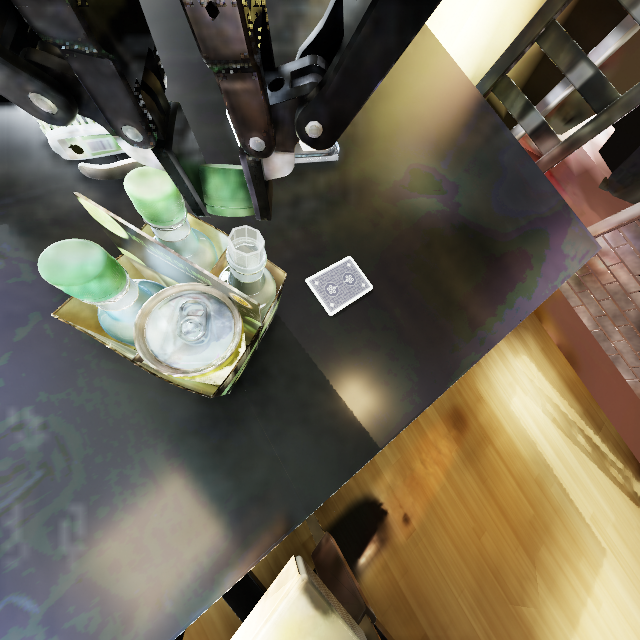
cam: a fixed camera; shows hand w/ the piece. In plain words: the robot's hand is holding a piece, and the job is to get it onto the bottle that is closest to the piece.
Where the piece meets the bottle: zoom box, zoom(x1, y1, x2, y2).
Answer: zoom(160, 120, 310, 270)
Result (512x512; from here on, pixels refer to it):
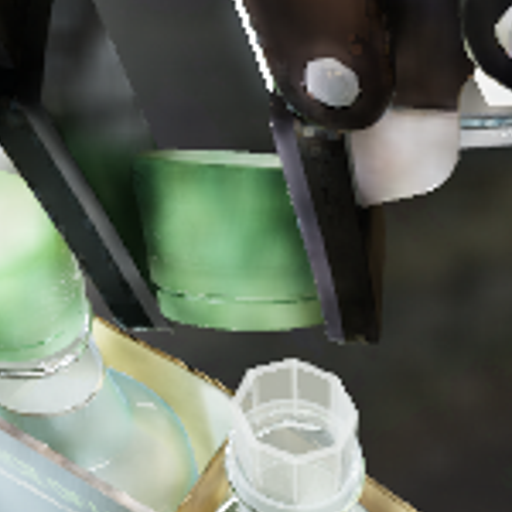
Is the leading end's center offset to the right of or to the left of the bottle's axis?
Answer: Left
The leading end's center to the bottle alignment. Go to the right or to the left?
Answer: Right
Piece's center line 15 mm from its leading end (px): (235, 190)
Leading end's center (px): (252, 310)
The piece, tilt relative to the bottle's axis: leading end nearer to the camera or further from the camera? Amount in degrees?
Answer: Nearer, 38°
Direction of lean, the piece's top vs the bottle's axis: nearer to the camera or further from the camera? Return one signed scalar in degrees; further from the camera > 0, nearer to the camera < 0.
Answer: 38
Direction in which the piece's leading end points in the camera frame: [-0.07, 0.80, 0.59]
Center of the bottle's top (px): (295, 410)
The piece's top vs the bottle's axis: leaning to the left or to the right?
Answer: Left
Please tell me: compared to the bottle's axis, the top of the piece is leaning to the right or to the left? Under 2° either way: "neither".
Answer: Left
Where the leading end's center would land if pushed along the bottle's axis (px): (259, 393)
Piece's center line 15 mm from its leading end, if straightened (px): (244, 226)
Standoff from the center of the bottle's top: 19.5 mm
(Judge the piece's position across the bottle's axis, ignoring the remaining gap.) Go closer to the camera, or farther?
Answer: Closer.
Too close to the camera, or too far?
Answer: Too far.
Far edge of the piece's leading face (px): (256, 292)
